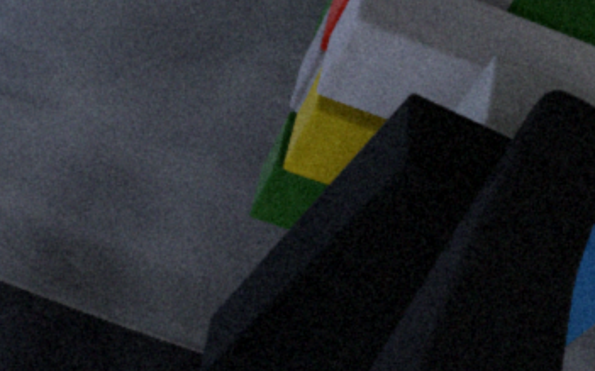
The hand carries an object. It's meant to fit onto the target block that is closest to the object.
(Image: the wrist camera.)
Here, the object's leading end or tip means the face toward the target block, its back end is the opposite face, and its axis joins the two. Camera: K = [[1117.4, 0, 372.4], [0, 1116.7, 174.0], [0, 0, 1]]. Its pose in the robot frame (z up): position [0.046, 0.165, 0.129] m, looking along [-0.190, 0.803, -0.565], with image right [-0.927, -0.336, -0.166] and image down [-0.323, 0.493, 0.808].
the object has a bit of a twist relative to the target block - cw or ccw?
cw
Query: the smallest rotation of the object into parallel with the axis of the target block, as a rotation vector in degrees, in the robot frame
[-8, 4, 0]
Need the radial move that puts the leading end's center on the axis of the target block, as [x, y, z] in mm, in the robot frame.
[1.1, 9.1, 0.0]
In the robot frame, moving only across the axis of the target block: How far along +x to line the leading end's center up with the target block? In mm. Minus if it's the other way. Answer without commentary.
1.1
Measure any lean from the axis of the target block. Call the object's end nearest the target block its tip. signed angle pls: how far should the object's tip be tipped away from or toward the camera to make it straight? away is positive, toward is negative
-7.0°
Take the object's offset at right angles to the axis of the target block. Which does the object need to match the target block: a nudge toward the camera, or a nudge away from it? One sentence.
It needs a nudge away from the camera.
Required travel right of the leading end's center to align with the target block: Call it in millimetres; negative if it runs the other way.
-3.0
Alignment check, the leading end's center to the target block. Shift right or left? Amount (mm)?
left, 3.0 mm
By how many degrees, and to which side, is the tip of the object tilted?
5.5° to the left
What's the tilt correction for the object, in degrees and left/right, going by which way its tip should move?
5.5° right
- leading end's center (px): [356, 241]
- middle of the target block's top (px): [350, 159]
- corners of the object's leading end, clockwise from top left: [411, 88], [539, 148], [315, 354], [209, 316]
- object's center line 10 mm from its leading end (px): [351, 310]
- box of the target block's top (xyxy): [279, 106, 427, 206]
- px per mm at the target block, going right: 7.3
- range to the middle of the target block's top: 15.3 cm
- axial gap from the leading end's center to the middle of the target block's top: 17.7 mm
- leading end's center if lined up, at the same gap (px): [326, 270]
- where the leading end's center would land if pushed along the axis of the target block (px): [380, 126]
